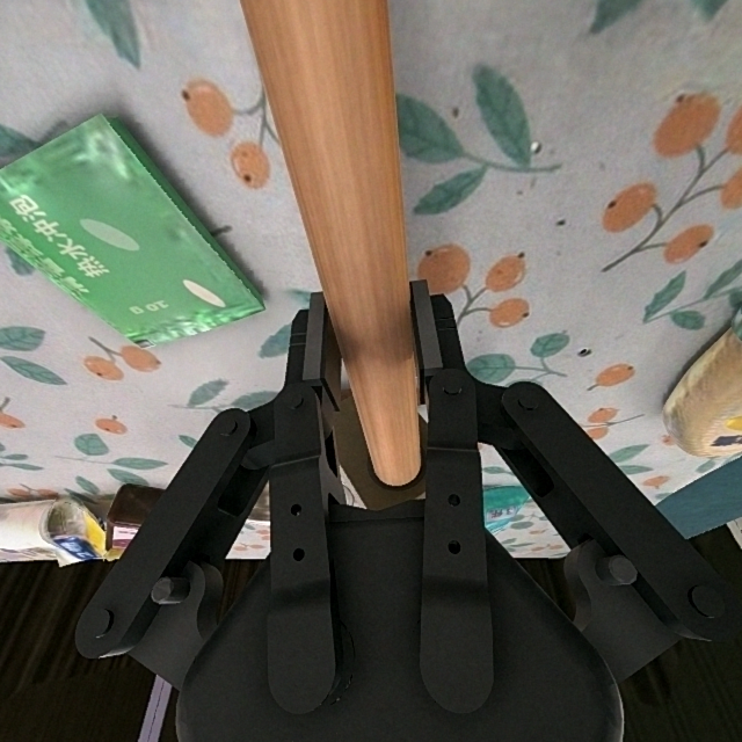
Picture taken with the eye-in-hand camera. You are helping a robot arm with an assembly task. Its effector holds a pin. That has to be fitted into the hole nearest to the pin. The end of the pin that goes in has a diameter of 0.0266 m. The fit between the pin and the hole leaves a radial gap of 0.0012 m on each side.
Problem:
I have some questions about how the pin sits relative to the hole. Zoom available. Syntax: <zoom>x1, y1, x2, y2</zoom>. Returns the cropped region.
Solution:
<zoom>290, 350, 460, 520</zoom>
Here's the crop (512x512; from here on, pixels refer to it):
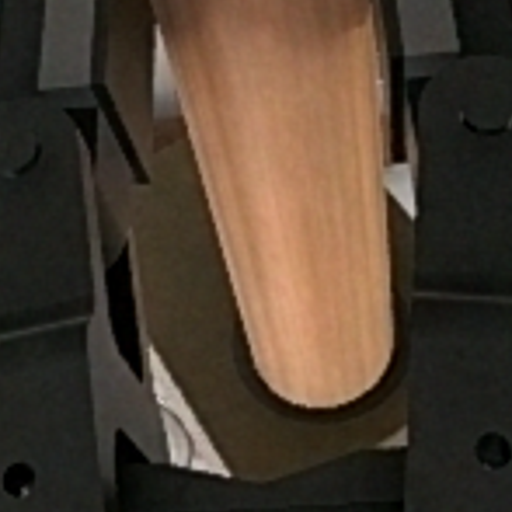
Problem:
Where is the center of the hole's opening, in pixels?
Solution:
[322, 334]
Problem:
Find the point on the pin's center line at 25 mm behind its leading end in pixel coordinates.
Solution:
[309, 272]
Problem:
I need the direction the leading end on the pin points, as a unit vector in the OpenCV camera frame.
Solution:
[0.14, 0.66, 0.74]
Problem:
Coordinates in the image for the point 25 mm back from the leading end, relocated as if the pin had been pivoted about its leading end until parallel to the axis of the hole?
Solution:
[310, 275]
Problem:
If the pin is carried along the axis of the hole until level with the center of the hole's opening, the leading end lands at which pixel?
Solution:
[323, 347]
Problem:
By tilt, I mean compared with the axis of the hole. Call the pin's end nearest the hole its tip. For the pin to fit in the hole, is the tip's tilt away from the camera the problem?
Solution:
No
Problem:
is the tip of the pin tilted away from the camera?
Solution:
no
